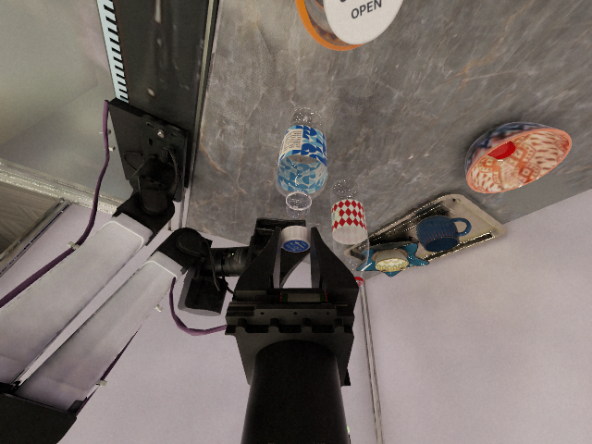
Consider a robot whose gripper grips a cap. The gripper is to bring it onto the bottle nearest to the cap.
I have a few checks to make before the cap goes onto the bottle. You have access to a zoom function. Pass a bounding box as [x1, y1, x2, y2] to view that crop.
[230, 180, 330, 280]
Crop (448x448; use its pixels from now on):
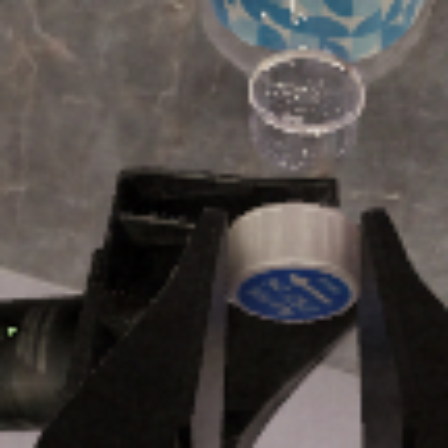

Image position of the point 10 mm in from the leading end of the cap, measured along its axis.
(294, 276)

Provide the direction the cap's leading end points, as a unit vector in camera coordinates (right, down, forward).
[0.00, -0.83, 0.55]

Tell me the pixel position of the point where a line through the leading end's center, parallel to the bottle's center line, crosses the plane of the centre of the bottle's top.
(302, 142)

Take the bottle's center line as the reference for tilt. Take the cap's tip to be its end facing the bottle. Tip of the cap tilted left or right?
Left

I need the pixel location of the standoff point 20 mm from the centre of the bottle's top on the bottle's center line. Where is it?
(296, 208)

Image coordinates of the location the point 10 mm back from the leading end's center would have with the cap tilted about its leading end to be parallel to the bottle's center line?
(291, 275)

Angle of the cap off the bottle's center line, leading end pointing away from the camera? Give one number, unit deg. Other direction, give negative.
-3

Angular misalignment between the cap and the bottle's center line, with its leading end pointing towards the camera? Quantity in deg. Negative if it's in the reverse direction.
3

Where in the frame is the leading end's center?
(294, 237)

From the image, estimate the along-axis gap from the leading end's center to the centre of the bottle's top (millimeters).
28.3 mm

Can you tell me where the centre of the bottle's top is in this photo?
(302, 142)
